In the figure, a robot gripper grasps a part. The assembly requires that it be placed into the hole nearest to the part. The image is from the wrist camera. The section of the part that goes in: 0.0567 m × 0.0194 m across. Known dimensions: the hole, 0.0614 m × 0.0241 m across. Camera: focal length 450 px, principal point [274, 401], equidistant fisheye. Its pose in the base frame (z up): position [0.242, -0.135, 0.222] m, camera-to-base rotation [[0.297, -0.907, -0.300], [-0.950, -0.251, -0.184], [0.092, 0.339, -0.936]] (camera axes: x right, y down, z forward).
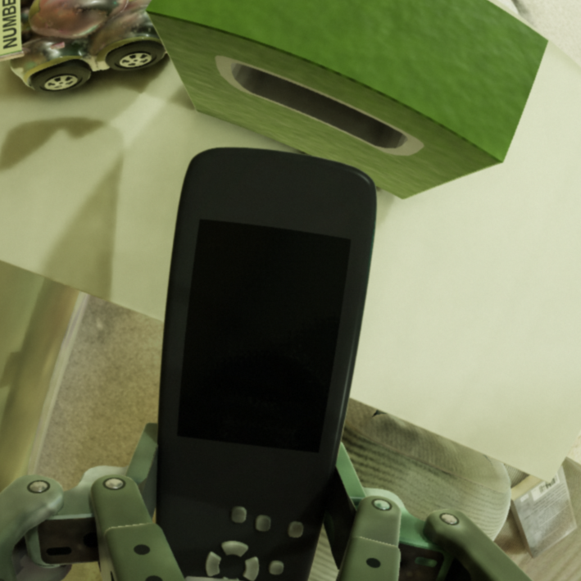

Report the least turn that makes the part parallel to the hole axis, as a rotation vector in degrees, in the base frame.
[0, -1, -16]
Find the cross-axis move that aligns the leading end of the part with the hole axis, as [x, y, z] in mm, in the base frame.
[-0.3, -2.9, -14.7]
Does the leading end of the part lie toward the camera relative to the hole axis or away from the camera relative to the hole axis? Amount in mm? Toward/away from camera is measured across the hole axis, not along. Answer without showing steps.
14.8 mm toward
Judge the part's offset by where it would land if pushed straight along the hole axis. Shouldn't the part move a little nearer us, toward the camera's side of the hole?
No
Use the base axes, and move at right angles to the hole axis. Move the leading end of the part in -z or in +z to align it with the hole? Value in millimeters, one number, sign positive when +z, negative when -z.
-14.7
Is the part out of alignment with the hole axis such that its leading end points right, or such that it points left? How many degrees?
16 deg left
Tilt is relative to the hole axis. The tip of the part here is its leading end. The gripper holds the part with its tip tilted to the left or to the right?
The tip is tilted to the left.
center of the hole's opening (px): [317, 106]
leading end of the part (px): [286, 153]
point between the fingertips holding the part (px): [241, 452]
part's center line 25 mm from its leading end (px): [274, 234]
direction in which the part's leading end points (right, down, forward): [0.13, -0.94, -0.31]
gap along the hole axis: 23.3 mm
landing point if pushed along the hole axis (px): [317, 89]
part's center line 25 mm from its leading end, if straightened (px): [251, 228]
